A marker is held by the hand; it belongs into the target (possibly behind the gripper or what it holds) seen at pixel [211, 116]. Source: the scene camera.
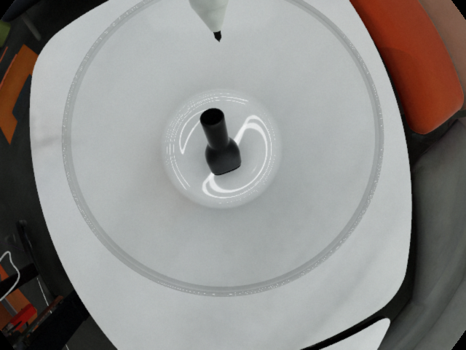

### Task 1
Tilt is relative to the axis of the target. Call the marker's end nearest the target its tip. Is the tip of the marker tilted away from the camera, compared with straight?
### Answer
Yes
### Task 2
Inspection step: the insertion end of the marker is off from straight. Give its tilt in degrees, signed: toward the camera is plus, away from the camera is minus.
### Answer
-14°
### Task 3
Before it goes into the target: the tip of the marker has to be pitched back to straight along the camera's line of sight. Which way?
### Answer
Toward the lens
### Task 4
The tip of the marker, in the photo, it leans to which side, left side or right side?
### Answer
right
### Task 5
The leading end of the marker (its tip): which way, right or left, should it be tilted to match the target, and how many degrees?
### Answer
Left, 3°
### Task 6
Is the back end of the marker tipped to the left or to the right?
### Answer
left
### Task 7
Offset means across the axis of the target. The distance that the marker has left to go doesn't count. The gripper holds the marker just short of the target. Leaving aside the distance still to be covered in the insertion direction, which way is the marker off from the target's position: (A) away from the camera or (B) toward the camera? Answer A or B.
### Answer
B
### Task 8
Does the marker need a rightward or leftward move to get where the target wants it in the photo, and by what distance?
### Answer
Leftward, 8 mm
